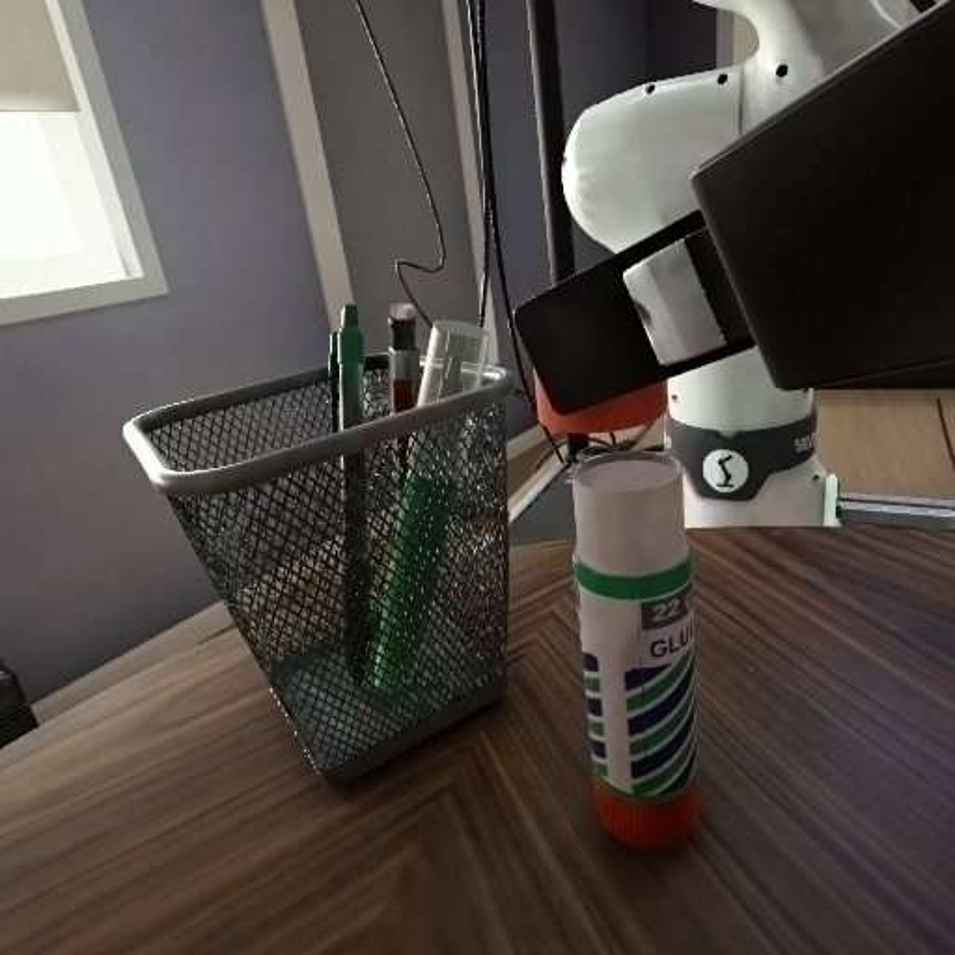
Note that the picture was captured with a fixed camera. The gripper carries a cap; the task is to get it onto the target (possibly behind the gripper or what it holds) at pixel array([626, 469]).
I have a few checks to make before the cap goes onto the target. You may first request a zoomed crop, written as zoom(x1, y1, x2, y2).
zoom(510, 350, 770, 610)
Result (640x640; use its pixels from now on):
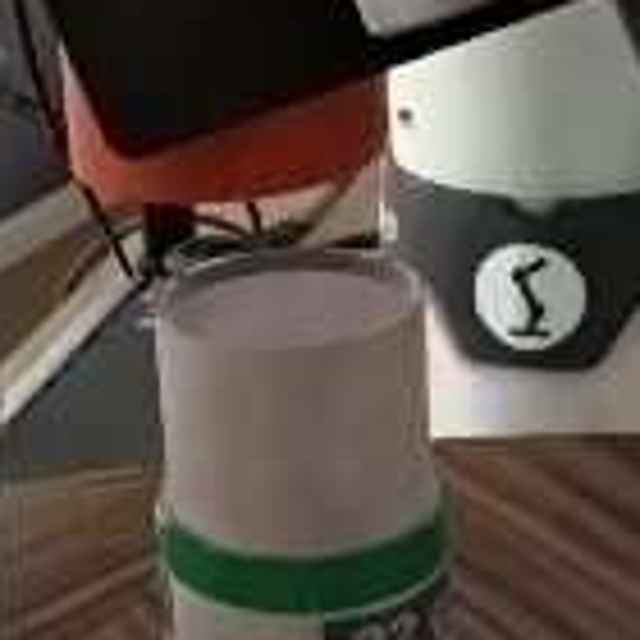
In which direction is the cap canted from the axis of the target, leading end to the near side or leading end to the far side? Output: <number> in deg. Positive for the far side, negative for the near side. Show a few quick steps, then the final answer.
If it were straight, the cap would be seen about 73° from end-on
It's seen about 73° from end-on
Its top leans 73 - 73 = 0°
So: 0
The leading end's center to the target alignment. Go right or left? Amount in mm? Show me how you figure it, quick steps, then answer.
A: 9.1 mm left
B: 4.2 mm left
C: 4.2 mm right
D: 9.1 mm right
Leading end at (227, 155), target at (286, 293)
Gap along the axis ≈ 12.9 mm
Pushed straight on, it lands at (237, 296)
Its miss has a component of 49.5 px left
Scale that way ≈ 11.65 px/mm
Offset = 49.5 / 11.65 = 4.2 mm
So: C
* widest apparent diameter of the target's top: 272 px
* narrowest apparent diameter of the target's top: 99 px
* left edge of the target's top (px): (151, 302)
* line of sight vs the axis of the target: 68 deg
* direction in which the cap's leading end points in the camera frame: [0.14, 0.92, 0.36]
